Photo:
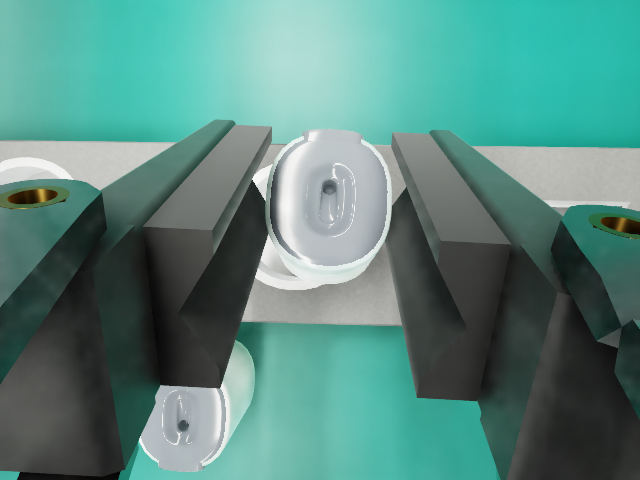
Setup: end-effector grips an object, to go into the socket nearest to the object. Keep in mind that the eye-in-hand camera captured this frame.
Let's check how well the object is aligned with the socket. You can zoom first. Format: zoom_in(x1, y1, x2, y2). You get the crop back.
zoom_in(190, 90, 470, 370)
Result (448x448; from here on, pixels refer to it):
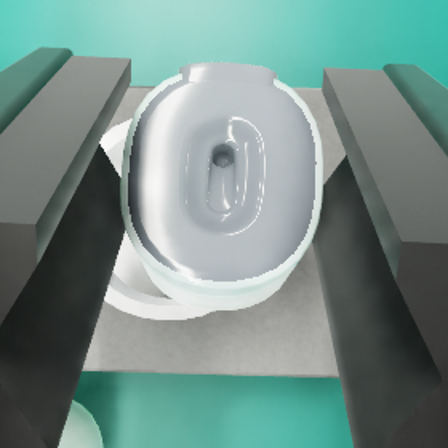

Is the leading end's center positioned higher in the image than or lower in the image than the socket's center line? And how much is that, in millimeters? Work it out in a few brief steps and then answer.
Leading end at (219, 222), socket at (167, 217)
Gap along the axis ≈ 5.7 mm
Pushed straight in, it lands at (220, 222)
Its miss has a component of 5.0 px toward the bottom of the picture
Scale that way ≈ 5.66 px/mm
Offset = 5.0 / 5.66 = 0.9 mm
Answer: lower, 0.9 mm

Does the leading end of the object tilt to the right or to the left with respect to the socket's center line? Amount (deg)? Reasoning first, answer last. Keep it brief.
Leading end at (219, 222)
30 mm back along its center line: (221, 183)
If it were straight, that would be at (212, 222)
The difference has a component of 9.2 px to the right
At about 7.55 px/mm, that's 9.2 / 7.55 = 1.2 mm
Its tail end leans asin(1.2 / 30) = 2° that way, so its leading end points to the left
Answer: left, 2°

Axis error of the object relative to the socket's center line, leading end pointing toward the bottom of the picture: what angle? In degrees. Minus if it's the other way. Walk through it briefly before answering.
Leading end at (219, 222)
30 mm back along its center line: (221, 183)
If it were straight, that would be at (212, 222)
The difference has a component of 39.2 px toward the top of the picture
At about 7.56 px/mm, that's 39.2 / 7.56 = 5.2 mm
Its tail end leans asin(5.2 / 30) = 10° that way, so its leading end points toward the bottom of the picture
Answer: 10
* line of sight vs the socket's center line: 5°
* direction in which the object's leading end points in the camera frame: [0.00, 0.15, 0.99]
